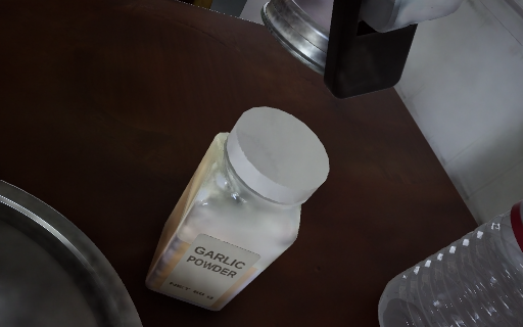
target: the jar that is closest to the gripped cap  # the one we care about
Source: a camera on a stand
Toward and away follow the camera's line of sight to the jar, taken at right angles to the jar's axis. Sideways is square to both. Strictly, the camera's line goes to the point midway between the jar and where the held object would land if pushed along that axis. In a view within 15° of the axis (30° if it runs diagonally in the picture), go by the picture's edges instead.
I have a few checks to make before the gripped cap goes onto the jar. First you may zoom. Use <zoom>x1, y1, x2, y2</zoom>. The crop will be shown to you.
<zoom>160, 0, 440, 280</zoom>
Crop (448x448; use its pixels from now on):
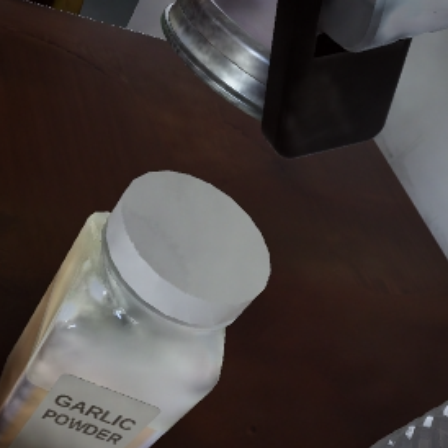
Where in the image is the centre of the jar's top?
[199, 233]
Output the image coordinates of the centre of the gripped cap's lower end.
[255, 73]
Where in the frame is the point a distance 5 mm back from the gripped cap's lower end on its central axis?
[269, 52]
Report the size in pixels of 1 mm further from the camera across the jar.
2.7
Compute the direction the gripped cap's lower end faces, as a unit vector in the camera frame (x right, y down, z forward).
[-0.47, 0.66, 0.58]
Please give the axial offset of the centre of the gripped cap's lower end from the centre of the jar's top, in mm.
34.1
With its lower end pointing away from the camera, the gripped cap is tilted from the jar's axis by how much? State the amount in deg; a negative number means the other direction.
-6.6
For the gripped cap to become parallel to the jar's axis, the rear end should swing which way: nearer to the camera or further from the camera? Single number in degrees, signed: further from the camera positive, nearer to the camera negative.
-6.6
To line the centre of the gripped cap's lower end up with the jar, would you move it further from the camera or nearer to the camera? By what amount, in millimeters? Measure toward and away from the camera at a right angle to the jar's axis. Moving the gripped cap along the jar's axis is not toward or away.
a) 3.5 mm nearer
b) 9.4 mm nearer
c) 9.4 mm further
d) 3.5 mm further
b
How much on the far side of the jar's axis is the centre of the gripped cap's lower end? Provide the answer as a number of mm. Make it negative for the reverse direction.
9.4
